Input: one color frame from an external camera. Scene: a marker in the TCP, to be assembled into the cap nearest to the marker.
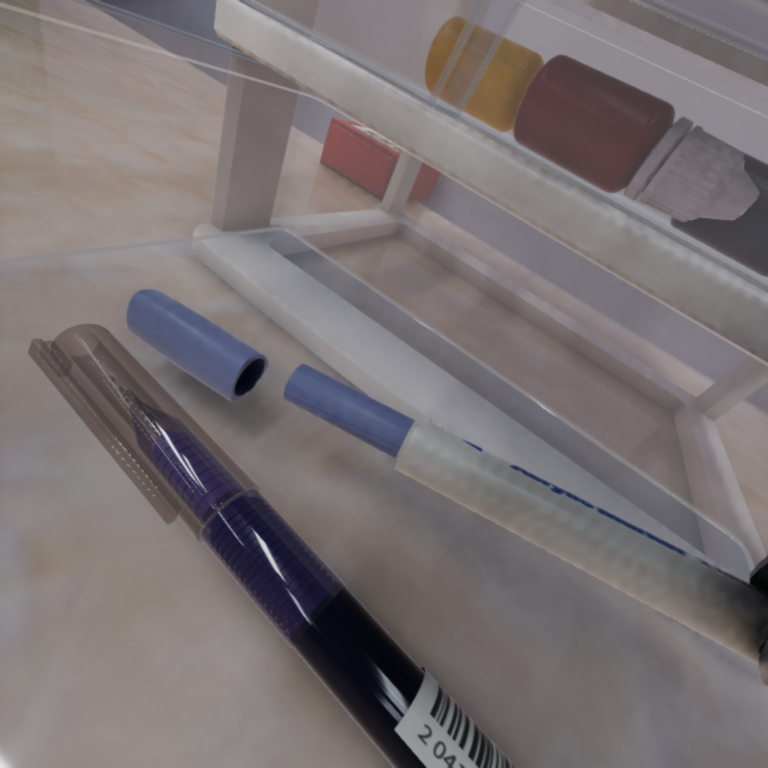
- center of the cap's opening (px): [250, 377]
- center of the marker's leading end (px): [295, 382]
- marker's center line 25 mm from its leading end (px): [395, 434]
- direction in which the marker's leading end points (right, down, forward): [-0.88, -0.44, 0.15]
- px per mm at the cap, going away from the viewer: 1.7
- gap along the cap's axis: 9.7 mm
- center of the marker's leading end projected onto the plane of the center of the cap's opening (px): [259, 359]
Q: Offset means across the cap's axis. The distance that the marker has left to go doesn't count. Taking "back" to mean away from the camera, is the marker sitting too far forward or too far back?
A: too far forward
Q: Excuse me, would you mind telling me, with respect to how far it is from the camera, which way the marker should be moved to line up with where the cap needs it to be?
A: Farther from the camera
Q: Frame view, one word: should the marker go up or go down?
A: down
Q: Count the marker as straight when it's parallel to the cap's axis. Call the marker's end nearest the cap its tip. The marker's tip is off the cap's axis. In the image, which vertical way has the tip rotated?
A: Down
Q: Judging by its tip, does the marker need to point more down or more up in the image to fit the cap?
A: up
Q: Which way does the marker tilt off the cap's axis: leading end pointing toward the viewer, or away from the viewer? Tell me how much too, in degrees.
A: 4° away
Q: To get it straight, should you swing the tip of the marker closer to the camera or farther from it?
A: closer
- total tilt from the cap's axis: 6°
